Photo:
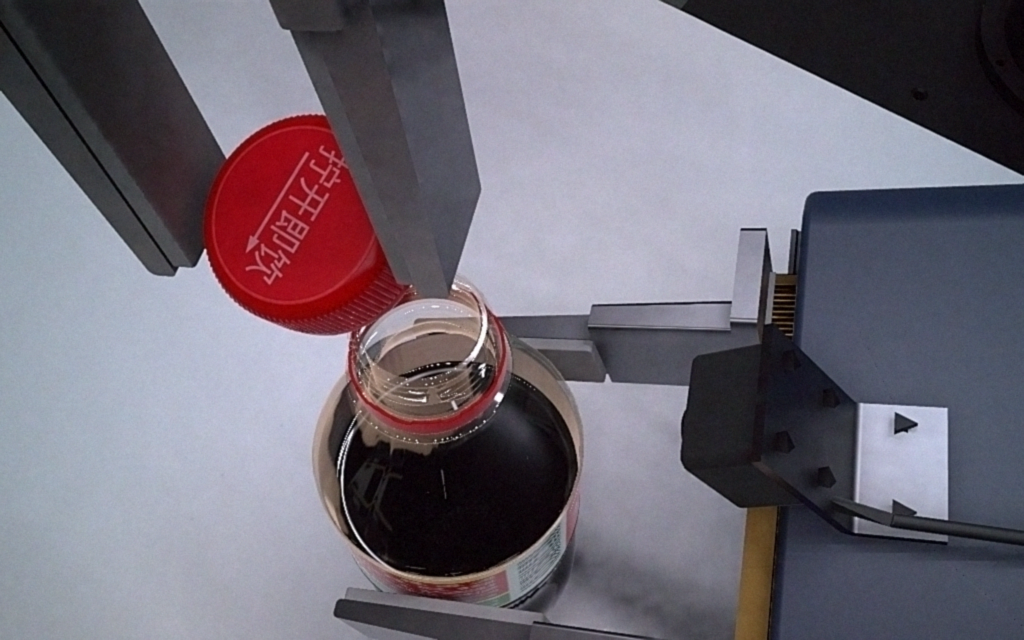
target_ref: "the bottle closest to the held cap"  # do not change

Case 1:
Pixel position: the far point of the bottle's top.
(402, 265)

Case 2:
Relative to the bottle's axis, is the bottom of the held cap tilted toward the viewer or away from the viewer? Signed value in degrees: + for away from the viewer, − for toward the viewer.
15

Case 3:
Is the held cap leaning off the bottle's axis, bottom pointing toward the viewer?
No

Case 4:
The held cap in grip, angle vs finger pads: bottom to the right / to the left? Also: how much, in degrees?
0°

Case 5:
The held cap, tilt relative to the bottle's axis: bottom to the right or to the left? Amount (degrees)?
Right, 17°

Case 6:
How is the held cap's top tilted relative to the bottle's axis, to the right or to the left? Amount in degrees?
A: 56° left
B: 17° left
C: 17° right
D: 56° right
B

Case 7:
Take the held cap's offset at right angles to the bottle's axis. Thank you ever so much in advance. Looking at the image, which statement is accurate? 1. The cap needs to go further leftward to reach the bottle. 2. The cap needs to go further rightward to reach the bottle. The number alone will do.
2

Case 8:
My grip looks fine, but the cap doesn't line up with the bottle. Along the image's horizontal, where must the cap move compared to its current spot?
To the right of it.

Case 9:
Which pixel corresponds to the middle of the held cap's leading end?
(333, 236)

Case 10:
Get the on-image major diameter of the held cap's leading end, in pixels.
203 px

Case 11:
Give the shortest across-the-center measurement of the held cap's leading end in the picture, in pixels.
182 px

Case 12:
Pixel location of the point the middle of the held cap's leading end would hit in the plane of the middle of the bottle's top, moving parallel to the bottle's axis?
(370, 346)

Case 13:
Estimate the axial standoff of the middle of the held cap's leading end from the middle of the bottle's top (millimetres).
35.5 mm

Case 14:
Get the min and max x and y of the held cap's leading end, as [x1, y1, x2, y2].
[241, 138, 428, 336]

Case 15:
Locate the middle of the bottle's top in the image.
(419, 323)

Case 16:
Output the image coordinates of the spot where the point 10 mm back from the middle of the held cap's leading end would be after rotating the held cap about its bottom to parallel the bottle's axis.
(319, 196)

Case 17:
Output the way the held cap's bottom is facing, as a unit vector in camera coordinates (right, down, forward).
[0.25, 0.16, 0.96]

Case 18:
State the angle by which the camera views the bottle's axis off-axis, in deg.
29°

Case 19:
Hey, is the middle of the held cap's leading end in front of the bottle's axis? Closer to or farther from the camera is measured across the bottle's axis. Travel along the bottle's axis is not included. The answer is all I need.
Yes

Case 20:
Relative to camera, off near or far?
Near

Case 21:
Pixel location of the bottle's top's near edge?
(438, 384)
